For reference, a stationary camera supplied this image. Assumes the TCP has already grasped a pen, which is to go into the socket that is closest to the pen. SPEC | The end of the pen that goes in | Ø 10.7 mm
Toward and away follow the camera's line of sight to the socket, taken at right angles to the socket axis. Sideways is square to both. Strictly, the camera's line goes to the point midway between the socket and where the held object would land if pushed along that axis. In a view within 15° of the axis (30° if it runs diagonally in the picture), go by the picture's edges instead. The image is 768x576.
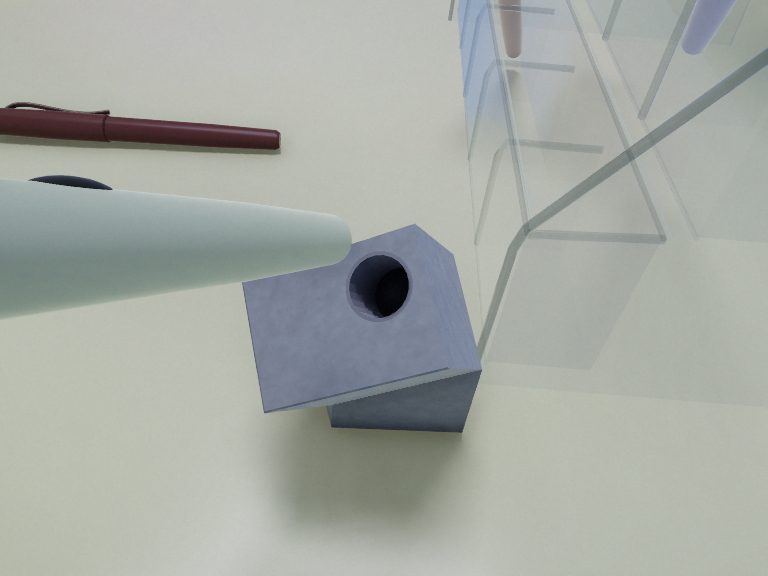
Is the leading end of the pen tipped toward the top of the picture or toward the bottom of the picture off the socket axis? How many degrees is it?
up, 10.9°
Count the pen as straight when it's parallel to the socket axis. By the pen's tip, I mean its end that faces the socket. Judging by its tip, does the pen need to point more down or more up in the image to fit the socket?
down
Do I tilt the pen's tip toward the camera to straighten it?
Yes.
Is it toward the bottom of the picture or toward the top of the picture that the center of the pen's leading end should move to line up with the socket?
down
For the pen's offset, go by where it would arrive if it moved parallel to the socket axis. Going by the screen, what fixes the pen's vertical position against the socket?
Bring it lower
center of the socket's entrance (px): (378, 286)
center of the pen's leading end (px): (332, 239)
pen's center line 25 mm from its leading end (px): (270, 241)
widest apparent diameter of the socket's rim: 64 px
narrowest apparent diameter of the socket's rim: 59 px
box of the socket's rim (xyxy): [349, 255, 408, 317]
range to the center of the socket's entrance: 14.4 cm
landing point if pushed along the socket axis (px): (379, 263)
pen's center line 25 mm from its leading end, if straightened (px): (266, 207)
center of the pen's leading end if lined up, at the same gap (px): (330, 267)
